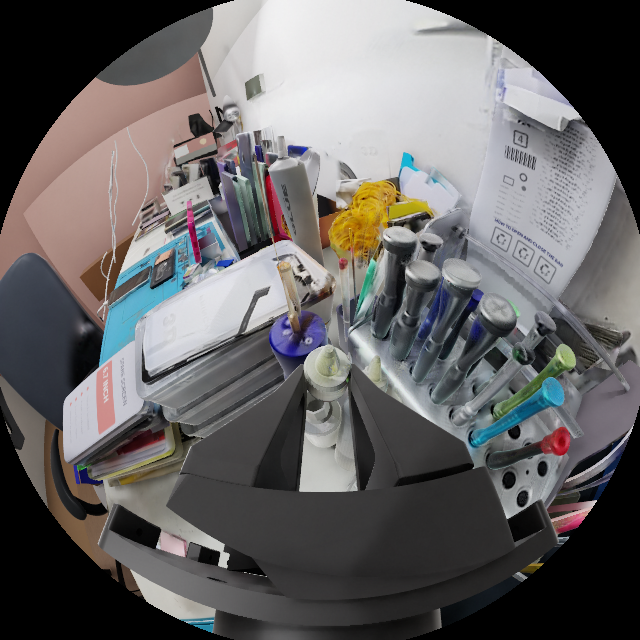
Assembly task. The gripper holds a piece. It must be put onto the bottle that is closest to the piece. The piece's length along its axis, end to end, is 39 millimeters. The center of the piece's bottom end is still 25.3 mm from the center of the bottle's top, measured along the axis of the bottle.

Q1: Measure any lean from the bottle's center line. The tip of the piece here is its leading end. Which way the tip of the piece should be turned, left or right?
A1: It should be turned to the right.

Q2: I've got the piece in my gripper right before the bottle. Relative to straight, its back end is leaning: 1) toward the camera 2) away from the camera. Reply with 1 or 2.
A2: 1

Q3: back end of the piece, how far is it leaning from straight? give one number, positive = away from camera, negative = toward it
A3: -5°

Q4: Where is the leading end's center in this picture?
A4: (326, 382)

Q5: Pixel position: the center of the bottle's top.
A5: (313, 400)

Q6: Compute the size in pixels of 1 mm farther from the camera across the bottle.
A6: 1.5

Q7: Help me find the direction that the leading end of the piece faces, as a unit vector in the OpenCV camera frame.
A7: [0.02, 0.58, 0.81]

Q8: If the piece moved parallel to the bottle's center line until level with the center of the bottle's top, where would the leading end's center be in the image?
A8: (330, 397)

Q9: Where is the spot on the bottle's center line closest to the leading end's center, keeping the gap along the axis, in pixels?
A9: (306, 385)
